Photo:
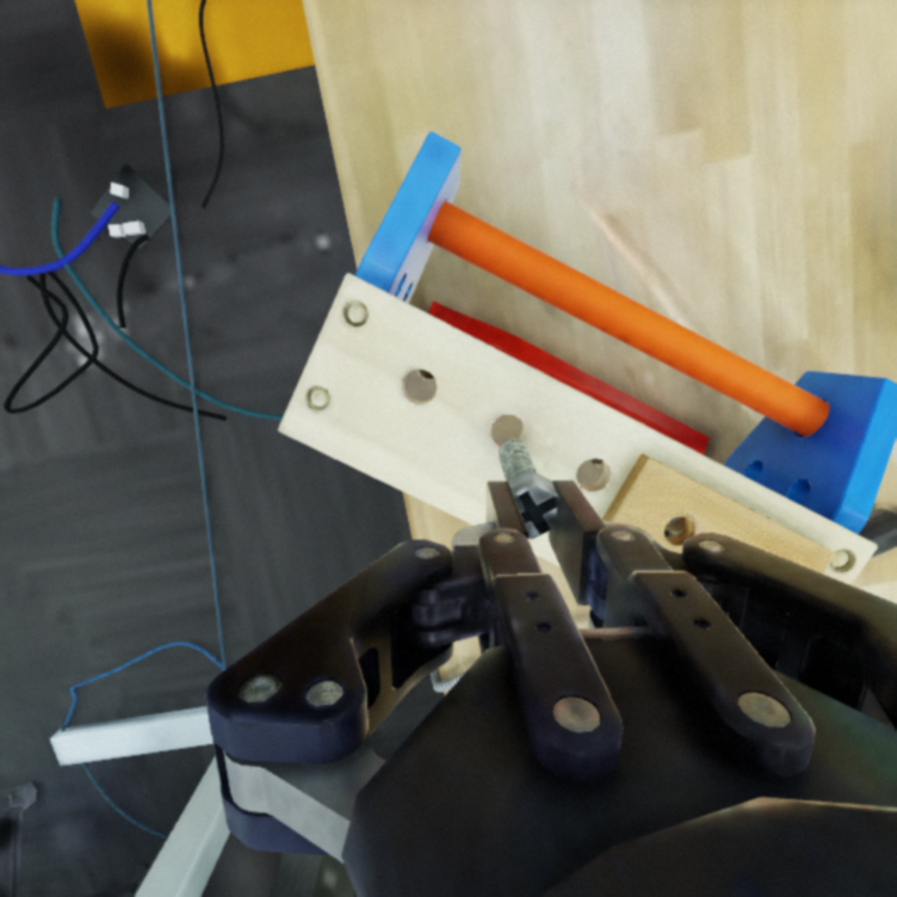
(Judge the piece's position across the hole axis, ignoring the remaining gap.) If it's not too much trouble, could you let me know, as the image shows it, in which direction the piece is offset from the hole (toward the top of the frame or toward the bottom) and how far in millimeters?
Toward the bottom of the frame, 3.4 mm

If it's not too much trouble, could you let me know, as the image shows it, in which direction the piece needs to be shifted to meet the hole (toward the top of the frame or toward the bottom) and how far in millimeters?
Toward the top of the frame, 3.4 mm

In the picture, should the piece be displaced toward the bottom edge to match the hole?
No

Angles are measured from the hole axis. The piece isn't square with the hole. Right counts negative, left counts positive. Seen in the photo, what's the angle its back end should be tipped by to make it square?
3°

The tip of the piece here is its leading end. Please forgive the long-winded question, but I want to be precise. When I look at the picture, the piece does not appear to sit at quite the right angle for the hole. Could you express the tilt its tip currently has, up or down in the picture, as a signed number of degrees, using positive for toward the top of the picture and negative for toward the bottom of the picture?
+12°
